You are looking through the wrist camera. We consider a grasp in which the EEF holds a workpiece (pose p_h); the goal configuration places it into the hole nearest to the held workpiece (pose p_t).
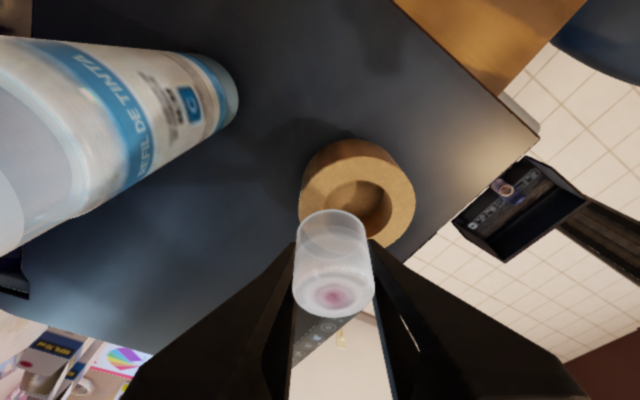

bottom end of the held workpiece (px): [331, 236]
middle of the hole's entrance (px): [356, 212]
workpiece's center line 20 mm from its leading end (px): [332, 267]
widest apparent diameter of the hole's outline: 72 px
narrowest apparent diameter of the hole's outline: 59 px
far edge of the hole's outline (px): [359, 240]
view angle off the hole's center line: 34°
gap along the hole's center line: 13.4 mm
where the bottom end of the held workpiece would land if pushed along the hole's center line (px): [330, 221]
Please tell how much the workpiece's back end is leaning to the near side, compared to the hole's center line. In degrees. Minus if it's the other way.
-3
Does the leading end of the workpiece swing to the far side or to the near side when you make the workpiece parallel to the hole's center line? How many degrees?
3° to the far side
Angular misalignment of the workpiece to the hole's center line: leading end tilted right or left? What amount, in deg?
1° right
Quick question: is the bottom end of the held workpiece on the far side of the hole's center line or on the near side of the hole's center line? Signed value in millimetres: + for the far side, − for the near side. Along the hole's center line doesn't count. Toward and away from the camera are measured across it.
3.5
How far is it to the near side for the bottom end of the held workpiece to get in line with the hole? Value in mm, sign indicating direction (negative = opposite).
3.5
